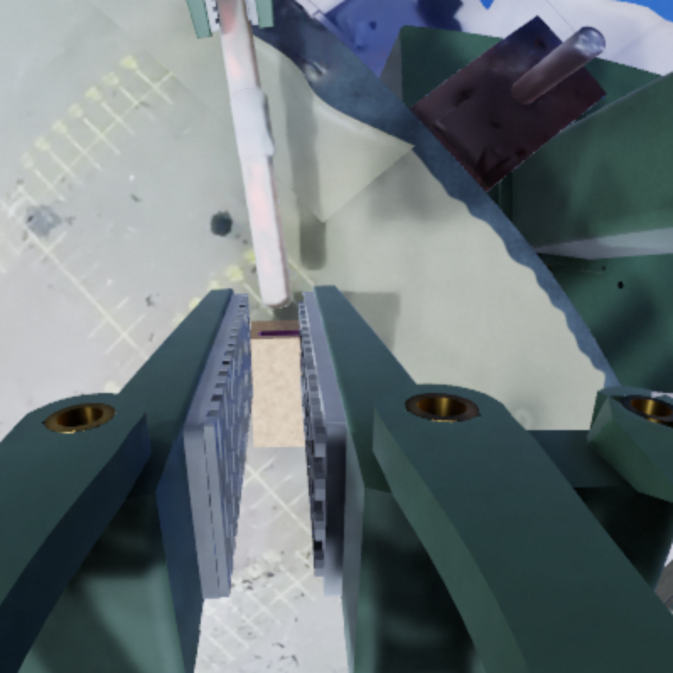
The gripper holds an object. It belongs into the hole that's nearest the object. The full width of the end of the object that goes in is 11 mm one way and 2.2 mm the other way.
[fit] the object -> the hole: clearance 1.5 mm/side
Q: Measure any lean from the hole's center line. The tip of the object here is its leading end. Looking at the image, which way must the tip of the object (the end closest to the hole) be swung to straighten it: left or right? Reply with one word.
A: left

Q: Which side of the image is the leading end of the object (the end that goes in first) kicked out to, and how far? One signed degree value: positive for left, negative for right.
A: -6°

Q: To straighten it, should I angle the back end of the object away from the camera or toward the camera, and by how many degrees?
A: Toward the camera, 9 degrees

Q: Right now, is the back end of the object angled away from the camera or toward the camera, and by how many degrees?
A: Away from the camera, 9 degrees
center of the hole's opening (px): [280, 333]
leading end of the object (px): [278, 308]
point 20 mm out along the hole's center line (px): [278, 278]
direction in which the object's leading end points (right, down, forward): [0.14, 0.92, 0.37]
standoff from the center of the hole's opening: 9.2 mm
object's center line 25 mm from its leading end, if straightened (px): [276, 238]
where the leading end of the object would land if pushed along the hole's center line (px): [279, 333]
